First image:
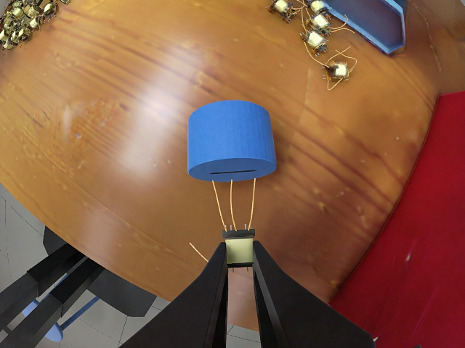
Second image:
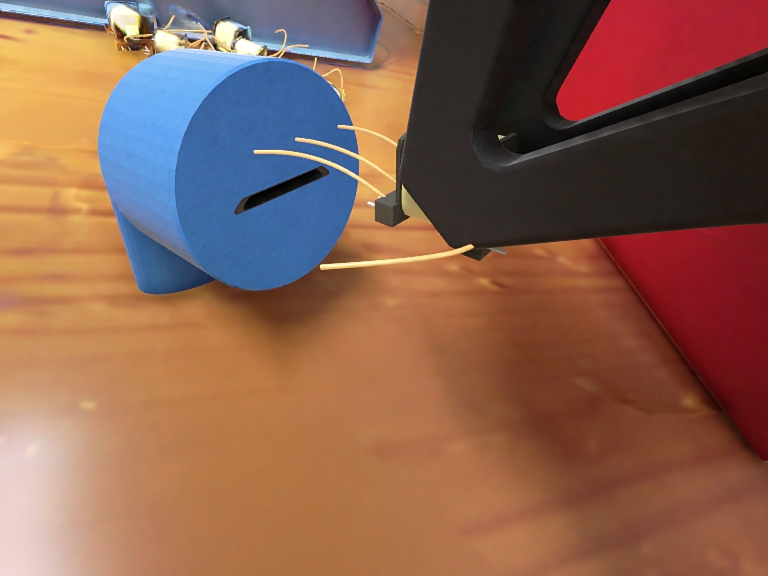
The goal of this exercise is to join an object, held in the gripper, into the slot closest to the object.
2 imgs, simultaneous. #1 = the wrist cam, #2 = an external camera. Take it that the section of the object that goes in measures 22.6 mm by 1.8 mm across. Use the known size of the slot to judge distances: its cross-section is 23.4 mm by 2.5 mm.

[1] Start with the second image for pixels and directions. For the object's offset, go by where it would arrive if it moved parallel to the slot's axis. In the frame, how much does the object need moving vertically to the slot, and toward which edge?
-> 10.9 mm, toward the bottom edge

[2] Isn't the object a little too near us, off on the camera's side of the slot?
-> Yes
